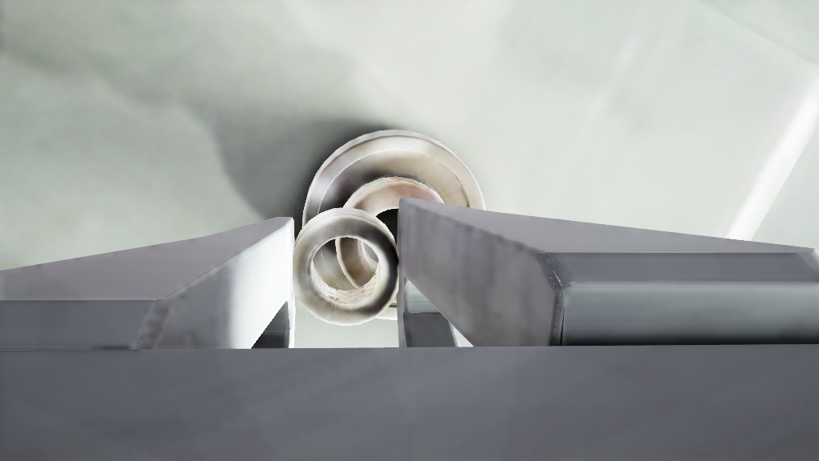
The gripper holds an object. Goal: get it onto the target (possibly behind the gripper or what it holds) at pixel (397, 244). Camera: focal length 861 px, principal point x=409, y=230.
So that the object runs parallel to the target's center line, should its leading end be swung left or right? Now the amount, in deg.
0.6° right
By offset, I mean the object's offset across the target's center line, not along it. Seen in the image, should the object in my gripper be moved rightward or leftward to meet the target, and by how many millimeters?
Rightward, 8.0 mm
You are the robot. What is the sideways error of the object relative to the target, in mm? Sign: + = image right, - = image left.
-8.0 mm
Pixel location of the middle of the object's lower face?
x=345, y=258
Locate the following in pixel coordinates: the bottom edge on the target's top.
x=397, y=304
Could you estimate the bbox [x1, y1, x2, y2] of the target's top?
[335, 183, 459, 303]
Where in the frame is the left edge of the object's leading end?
x=291, y=259
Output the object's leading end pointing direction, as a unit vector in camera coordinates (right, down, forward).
[-0.08, -0.19, 0.98]
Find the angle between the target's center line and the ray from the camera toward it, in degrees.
12.5
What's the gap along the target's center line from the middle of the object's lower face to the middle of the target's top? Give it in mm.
Unclear when looking along the axis: roughly 0 to 4 mm. A look from the side would help.
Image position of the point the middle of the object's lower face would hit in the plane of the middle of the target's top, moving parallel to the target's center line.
x=345, y=255
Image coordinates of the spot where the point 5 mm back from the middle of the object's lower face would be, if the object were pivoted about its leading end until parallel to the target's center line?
x=345, y=266
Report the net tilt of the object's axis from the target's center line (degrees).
0.7
